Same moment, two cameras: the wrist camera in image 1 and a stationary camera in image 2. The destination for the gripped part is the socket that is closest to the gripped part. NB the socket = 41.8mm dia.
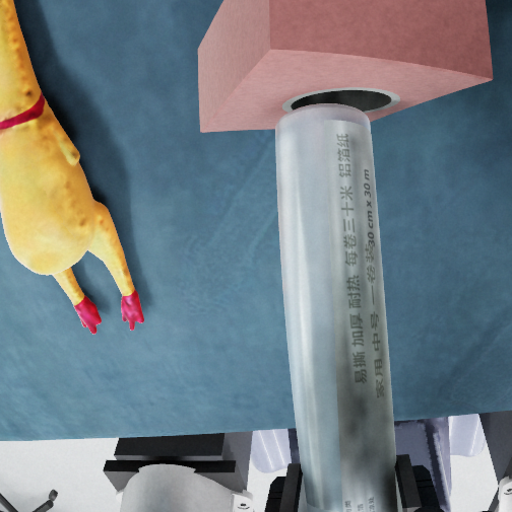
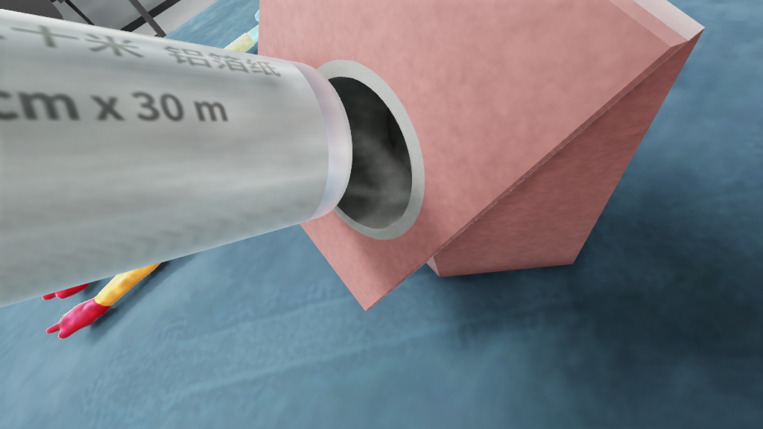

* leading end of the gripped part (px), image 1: x=322, y=121
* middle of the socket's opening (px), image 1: x=341, y=103
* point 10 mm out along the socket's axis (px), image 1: x=342, y=125
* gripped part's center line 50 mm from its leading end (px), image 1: x=329, y=238
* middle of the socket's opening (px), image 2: x=352, y=159
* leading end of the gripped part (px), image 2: x=306, y=145
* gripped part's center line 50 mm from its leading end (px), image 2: x=10, y=162
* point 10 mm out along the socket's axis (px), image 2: x=322, y=171
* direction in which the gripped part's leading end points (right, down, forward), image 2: [0.66, -0.22, 0.72]
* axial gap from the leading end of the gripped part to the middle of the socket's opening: 8.6 mm
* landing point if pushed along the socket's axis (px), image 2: x=332, y=137
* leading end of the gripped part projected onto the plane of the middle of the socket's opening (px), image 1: x=321, y=102
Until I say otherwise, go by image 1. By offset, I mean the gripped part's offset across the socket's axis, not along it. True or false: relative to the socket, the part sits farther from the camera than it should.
False
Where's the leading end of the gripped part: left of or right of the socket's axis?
left
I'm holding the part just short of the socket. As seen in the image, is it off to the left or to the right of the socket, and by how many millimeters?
To the left, 8.2 mm
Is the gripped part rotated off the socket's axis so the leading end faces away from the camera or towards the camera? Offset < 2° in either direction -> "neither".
away
